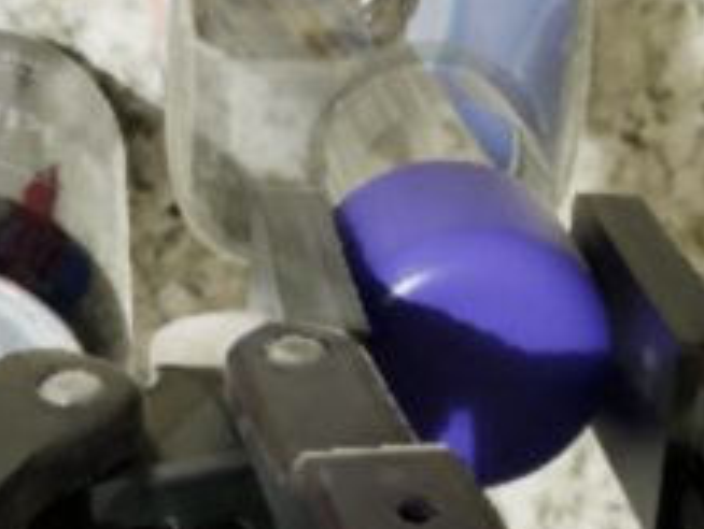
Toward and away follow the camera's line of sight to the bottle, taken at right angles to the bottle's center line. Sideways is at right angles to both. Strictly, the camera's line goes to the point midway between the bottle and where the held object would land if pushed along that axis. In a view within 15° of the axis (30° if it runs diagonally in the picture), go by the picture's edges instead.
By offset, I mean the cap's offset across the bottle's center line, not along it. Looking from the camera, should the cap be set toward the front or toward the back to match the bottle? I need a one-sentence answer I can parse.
It should be set toward the front.
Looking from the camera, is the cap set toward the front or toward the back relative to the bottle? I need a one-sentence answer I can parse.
It is set toward the back.
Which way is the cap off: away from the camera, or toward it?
away
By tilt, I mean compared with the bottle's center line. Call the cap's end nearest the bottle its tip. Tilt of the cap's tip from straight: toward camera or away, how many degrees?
Toward, 3°
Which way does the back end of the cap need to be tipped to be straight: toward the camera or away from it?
The back end needs to be tipped toward the camera.
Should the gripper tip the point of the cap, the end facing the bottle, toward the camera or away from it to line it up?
Away from it
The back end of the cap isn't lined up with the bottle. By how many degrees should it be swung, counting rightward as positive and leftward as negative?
+2°
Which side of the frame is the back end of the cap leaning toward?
Left
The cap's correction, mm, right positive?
5.8 mm
